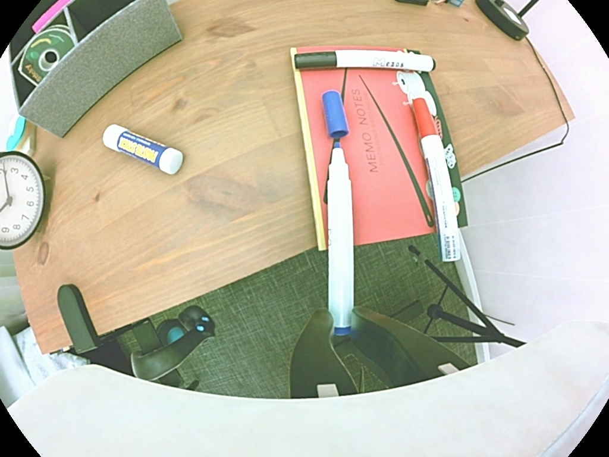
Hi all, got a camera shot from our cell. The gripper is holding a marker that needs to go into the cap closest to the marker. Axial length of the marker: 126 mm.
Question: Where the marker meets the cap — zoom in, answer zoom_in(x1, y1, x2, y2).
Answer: zoom_in(280, 100, 380, 200)
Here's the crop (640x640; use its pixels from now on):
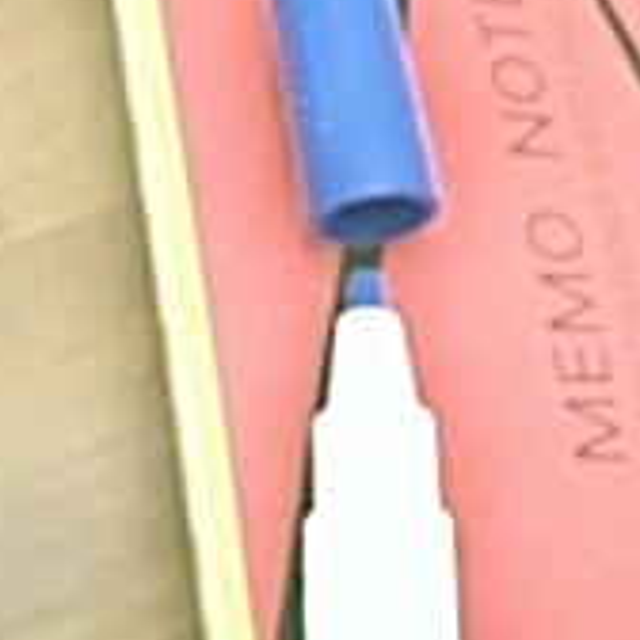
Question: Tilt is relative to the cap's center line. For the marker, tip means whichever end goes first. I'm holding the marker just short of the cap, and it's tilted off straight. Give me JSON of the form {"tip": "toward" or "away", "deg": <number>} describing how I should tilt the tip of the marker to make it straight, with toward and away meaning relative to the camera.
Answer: {"tip": "toward", "deg": 7.2}
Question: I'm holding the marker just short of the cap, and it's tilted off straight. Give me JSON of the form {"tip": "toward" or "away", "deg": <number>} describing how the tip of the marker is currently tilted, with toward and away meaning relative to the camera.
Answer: {"tip": "away", "deg": 7.2}
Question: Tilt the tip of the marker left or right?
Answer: Left
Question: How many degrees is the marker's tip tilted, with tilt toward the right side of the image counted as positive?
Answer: 6.2°
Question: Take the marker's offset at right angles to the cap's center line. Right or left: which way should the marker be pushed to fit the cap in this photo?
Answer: It should be pushed to the right.
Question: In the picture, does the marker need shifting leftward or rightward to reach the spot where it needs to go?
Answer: It needs shifting rightward.
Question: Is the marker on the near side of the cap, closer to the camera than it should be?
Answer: Yes
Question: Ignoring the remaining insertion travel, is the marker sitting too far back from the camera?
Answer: No.
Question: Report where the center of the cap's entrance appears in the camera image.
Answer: (375, 219)
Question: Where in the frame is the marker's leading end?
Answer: (365, 275)
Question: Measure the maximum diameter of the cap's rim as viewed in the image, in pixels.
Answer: 110 px
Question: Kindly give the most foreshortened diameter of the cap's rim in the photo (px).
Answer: 44 px
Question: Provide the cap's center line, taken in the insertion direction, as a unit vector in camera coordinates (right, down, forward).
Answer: [-0.13, -0.99, 0.06]
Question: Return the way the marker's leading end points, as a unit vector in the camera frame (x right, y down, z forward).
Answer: [0.00, -0.99, 0.16]
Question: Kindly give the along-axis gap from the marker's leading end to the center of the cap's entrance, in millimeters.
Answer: 7.4 mm
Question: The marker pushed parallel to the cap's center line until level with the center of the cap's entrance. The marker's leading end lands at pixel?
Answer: (354, 215)
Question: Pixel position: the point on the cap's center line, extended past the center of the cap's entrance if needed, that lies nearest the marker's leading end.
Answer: (387, 278)
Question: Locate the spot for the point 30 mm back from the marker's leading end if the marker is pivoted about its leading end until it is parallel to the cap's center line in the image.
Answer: (411, 539)
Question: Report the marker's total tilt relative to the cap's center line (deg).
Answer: 9.5°
